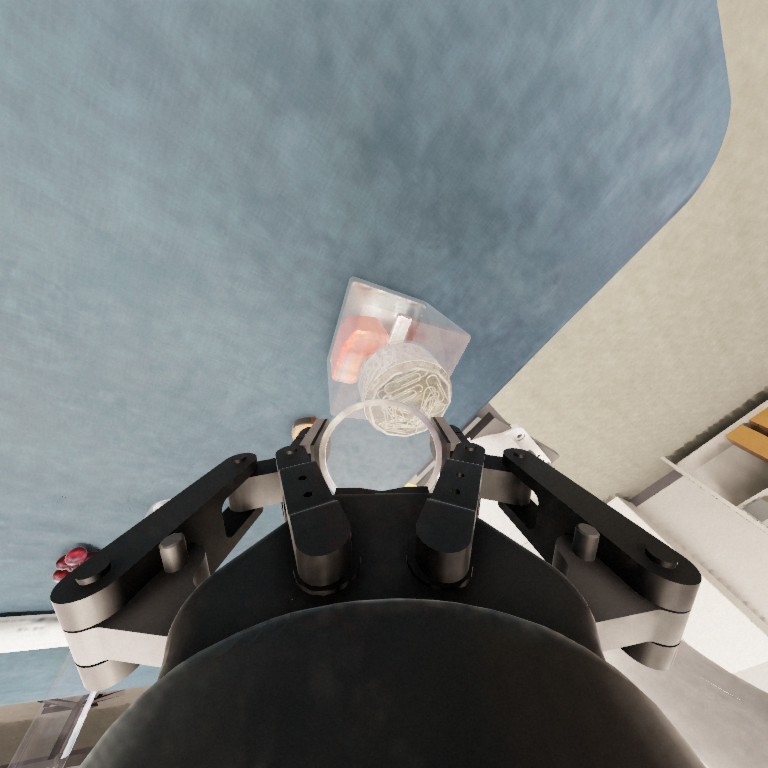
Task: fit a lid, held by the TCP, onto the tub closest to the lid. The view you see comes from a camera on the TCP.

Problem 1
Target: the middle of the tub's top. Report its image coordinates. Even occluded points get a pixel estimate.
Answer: (411, 405)
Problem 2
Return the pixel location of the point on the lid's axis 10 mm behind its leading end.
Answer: (380, 456)
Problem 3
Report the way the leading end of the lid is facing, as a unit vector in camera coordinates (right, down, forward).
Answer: [-0.02, -0.22, 0.98]
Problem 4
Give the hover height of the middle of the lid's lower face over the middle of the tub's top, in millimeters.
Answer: 27 mm
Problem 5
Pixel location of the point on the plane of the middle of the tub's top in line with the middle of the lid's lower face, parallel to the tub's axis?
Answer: (371, 416)
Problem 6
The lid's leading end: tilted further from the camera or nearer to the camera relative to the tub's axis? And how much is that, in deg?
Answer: Further, 23°
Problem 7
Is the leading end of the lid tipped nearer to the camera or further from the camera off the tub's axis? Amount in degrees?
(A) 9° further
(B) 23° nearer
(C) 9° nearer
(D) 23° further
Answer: D
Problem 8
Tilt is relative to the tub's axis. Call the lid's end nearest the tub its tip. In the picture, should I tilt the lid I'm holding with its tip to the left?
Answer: Yes
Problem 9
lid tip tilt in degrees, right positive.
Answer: 4
